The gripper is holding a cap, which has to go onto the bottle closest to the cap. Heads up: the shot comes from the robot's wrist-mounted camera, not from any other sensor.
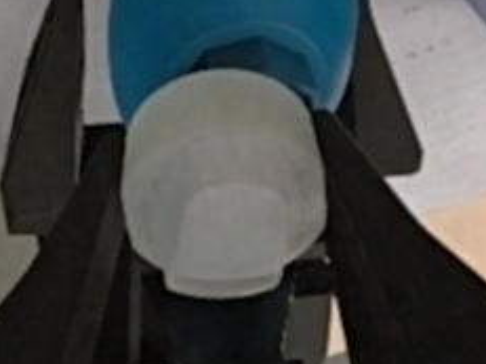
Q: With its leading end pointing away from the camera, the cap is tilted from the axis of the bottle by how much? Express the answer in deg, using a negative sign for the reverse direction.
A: 0
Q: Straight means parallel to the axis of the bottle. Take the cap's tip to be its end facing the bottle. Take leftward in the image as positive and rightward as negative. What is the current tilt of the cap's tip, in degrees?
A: -4°
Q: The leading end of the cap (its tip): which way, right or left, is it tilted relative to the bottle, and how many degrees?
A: Right, 4°
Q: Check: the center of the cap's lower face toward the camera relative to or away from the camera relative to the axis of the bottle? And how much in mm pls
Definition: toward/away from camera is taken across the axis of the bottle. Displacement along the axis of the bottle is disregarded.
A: Toward, 2.5 mm
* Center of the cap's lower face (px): [221, 145]
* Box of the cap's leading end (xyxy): [126, 69, 313, 211]
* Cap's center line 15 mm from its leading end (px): [226, 215]
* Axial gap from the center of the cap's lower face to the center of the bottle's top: 4.2 mm
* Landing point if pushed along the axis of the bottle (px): [218, 128]
